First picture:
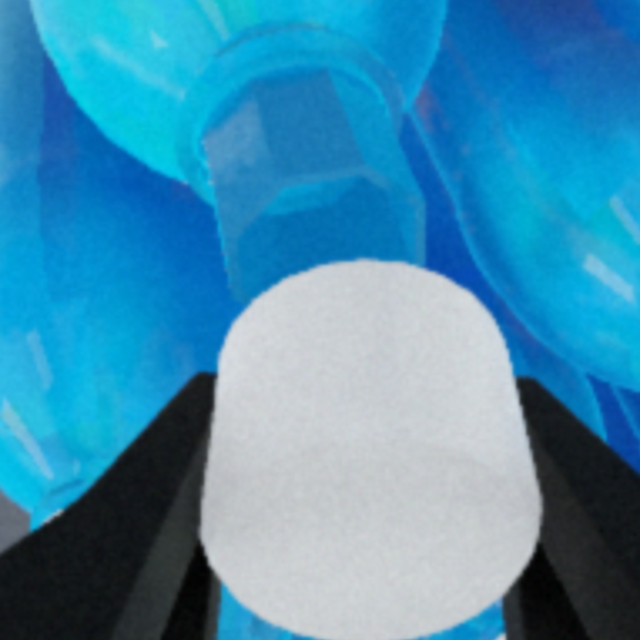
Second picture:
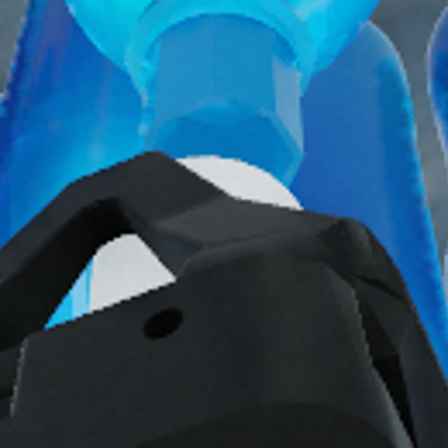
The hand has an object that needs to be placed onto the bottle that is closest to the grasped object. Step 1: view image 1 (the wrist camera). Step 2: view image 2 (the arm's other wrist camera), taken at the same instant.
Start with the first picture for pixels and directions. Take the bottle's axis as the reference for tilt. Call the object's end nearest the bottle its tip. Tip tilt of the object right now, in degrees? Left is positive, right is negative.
-9°
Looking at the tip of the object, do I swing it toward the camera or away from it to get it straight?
Toward
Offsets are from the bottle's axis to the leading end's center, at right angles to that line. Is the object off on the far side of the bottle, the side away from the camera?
Yes
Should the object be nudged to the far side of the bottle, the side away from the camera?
No
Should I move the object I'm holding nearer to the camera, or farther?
I should move it nearer.
